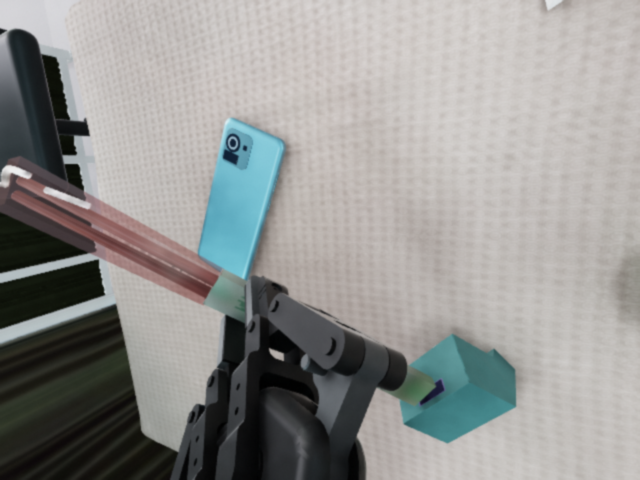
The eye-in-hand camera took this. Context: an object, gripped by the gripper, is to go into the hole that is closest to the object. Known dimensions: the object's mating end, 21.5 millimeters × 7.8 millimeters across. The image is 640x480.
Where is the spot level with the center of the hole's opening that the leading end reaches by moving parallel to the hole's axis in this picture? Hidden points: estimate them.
[428, 394]

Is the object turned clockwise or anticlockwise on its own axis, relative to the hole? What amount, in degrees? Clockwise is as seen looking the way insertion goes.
Anticlockwise, 11 degrees

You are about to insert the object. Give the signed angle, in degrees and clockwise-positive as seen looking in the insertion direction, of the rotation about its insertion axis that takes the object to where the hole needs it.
+11°

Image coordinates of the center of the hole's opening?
[430, 392]

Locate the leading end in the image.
[423, 391]

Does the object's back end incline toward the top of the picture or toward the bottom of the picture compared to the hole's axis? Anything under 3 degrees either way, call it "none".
none

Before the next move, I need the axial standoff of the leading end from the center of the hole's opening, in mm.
4 mm

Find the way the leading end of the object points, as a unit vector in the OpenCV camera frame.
[0.82, 0.49, 0.29]

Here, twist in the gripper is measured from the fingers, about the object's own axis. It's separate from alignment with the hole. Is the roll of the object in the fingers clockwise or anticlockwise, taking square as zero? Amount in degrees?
0 degrees

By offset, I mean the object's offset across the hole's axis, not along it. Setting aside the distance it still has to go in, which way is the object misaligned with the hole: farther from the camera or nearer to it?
Farther

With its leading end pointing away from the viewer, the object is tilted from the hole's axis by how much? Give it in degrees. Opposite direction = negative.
0

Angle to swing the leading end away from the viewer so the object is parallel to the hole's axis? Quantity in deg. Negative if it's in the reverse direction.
0

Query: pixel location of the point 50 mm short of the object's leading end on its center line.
[365, 363]
